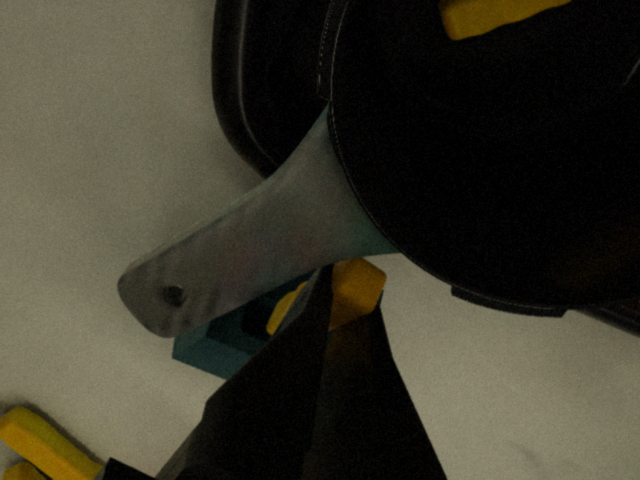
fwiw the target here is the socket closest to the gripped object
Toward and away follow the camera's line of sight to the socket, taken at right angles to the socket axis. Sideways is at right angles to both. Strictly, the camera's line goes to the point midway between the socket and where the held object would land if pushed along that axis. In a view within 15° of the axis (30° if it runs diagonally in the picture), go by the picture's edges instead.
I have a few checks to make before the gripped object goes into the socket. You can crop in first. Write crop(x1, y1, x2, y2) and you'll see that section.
crop(200, 280, 380, 460)
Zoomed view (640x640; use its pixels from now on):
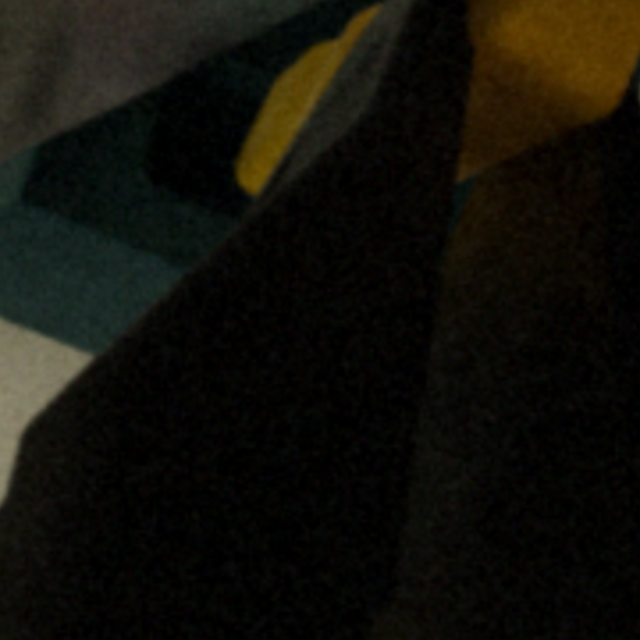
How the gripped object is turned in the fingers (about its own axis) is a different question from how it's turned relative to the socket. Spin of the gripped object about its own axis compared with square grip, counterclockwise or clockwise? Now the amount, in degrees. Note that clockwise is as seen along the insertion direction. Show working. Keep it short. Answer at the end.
Across its leading end, its midline runs from (247, 128) to (346, 188)
Square in the fingers, that would run from (246, 130) to (347, 186)
So it's rolled about 2° clockwise
So: 2 degrees clockwise
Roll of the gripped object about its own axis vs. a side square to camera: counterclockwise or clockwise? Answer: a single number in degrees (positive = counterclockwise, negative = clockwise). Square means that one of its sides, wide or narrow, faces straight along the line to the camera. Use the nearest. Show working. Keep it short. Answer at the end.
Across its leading end, its midline runs from (247, 128) to (346, 188)
Square to the camera, that would run from (269, 105) to (325, 211)
So it's rolled about 33° counterclockwise
So: +33
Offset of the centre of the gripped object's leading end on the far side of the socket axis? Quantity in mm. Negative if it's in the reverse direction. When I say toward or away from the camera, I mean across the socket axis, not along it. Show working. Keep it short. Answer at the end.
Leading end at (297, 158), socket at (231, 135)
Gap along the axis ≈ 2.0 mm
Pushed straight in, it lands at (288, 163)
Its miss has a component of 36.5 px away from the camera
Scale that way ≈ 10.28 px/mm
Offset = 36.5 / 10.28 = 3.6 mm
So: +3.6
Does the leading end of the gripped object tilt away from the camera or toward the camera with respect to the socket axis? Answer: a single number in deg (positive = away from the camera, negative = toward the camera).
0
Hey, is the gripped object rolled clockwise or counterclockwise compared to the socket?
Clockwise
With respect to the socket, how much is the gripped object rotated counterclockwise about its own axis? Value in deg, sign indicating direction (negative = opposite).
-8
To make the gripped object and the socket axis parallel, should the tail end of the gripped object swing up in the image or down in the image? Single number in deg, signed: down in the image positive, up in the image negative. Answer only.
0
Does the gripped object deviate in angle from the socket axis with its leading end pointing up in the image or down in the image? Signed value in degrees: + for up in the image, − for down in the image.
0
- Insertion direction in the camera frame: [-0.43, 0.31, 0.85]
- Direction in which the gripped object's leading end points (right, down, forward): [-0.43, 0.30, 0.85]
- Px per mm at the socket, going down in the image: 11.4
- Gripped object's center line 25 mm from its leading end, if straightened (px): (420, 91)
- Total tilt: 0 degrees
